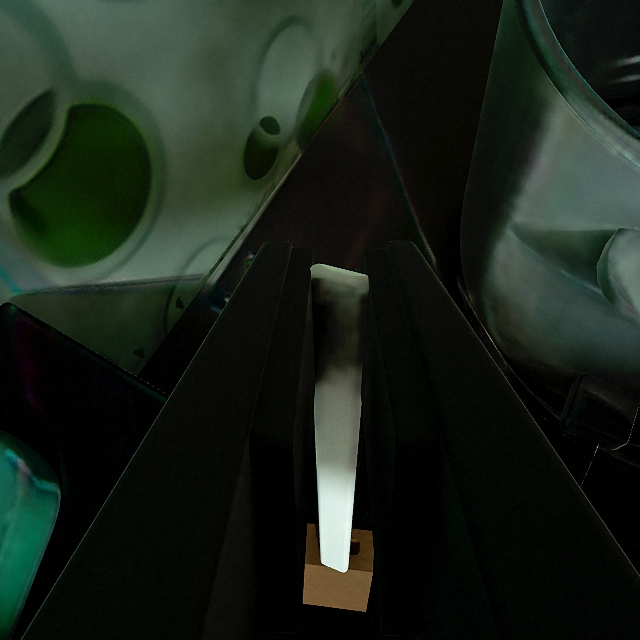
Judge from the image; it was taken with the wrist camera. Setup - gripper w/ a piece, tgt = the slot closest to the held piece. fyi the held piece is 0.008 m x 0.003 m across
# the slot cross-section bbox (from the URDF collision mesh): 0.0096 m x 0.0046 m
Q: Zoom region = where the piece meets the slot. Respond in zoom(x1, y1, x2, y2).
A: zoom(260, 480, 410, 630)
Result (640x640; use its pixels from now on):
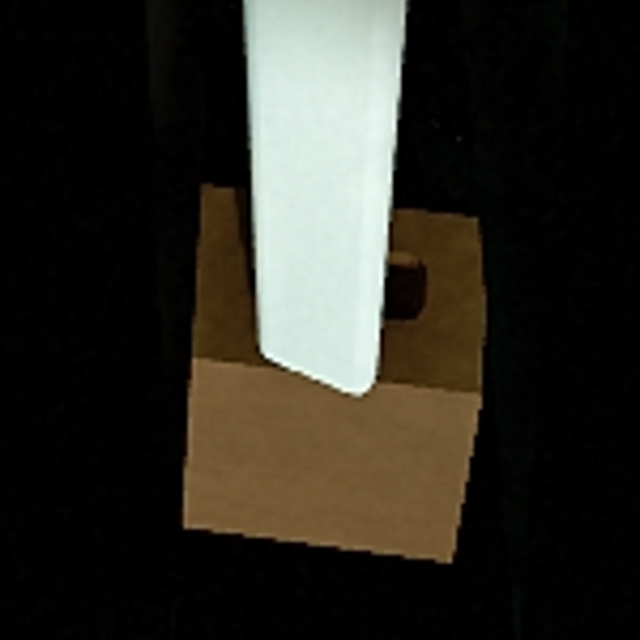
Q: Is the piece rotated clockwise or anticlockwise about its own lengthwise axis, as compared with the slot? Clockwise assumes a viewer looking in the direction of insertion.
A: Clockwise
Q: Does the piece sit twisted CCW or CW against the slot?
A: It sits twisted 15° CW.
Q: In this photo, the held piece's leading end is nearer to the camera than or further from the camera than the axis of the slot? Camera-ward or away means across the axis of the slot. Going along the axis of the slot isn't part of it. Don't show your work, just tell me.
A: Nearer
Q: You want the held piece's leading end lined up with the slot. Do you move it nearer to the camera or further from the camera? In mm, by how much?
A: Further, 6 mm
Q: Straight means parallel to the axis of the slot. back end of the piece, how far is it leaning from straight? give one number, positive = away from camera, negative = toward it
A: -5°
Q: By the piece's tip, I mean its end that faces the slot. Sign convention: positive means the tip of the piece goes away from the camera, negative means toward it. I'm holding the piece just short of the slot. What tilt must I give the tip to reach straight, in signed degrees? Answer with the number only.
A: -5
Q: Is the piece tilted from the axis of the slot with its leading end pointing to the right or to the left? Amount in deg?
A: Right, 1°
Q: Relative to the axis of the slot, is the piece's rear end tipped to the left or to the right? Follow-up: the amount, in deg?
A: Left, 1°
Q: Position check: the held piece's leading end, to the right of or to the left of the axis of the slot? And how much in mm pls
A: Left, 2 mm
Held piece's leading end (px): [317, 353]
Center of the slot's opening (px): [358, 280]
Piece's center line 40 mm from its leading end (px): [322, 104]
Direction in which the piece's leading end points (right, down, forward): [0.02, 0.68, 0.73]
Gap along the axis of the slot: 2 mm
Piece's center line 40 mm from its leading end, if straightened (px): [334, 39]
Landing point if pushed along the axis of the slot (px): [317, 369]
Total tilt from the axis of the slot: 5°
